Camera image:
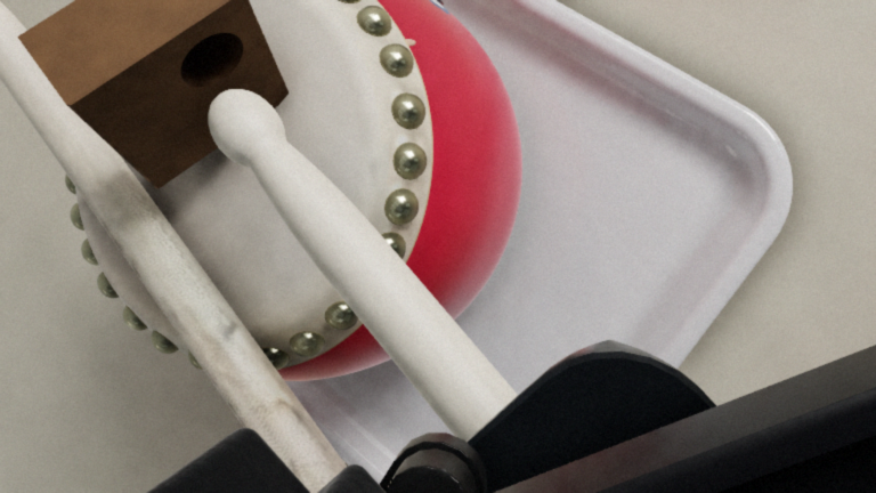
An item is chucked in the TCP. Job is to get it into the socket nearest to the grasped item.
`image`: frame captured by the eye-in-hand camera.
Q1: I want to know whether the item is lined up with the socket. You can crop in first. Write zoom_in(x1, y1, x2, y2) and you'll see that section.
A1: zoom_in(100, 0, 400, 300)
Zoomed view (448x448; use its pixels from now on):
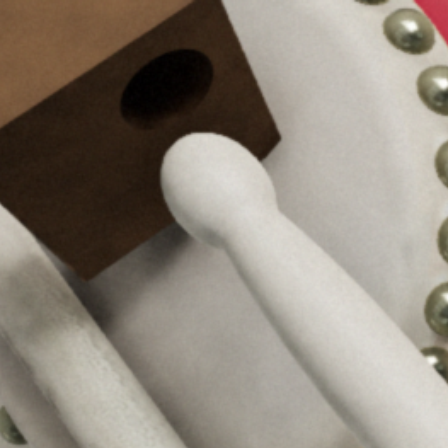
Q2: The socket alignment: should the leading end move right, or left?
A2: Right
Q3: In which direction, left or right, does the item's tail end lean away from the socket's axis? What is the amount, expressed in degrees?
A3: Right, 1 degree
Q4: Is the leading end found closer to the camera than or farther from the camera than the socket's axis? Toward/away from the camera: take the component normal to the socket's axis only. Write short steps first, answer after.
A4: Leading end at (180, 146), socket at (167, 90)
Gap along the axis ≈ 6.5 mm
Pushed straight in, it lands at (156, 116)
Its miss has a component of 14.1 px farther from the camera
Scale that way ≈ 4.18 px/mm
Offset = 14.1 / 4.18 = 3.4 mm
Answer: Farther
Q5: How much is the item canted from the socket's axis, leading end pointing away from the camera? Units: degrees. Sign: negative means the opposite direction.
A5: 0
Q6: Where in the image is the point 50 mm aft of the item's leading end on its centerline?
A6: (388, 395)
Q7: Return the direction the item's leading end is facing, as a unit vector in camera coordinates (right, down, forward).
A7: [-0.64, -0.73, 0.24]
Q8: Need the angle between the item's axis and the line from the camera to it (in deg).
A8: 57 degrees
